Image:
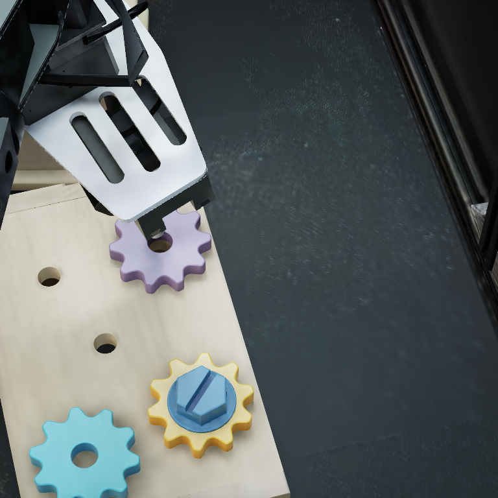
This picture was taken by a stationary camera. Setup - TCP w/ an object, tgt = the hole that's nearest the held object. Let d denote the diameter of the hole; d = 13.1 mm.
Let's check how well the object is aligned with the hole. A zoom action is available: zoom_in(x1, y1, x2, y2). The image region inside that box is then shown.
zoom_in(90, 170, 190, 270)
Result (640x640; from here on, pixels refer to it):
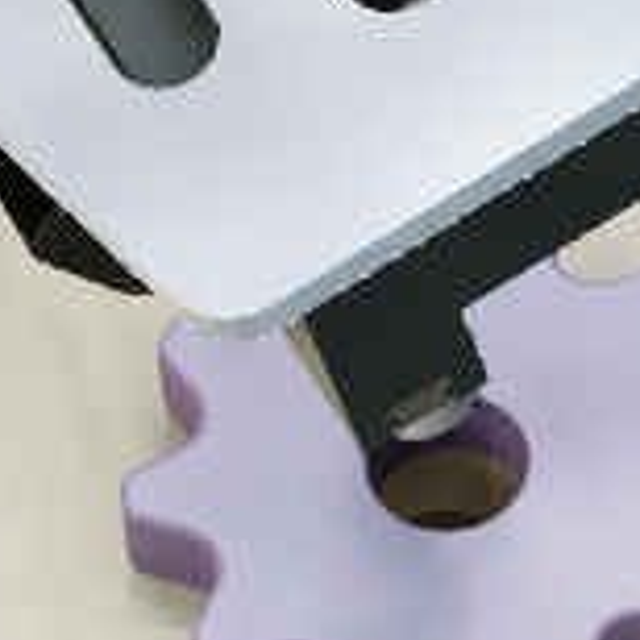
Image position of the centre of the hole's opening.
(447, 461)
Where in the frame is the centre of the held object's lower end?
(418, 377)
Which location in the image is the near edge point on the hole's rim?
(453, 529)
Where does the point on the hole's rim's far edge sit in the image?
(442, 393)
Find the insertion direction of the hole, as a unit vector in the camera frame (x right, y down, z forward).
[0.00, 0.53, 0.85]
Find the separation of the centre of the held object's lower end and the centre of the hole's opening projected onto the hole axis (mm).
7.2
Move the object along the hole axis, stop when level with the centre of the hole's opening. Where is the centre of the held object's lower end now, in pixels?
(422, 424)
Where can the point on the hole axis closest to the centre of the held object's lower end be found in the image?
(444, 413)
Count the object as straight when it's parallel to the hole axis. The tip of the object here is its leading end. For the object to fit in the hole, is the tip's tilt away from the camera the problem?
Yes
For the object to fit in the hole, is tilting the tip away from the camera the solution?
No
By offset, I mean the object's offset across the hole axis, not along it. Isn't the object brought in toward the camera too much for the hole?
No
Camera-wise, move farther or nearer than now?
Nearer
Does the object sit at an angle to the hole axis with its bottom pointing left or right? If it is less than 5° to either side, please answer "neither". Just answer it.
Right
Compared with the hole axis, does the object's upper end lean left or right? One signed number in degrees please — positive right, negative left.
-8.0
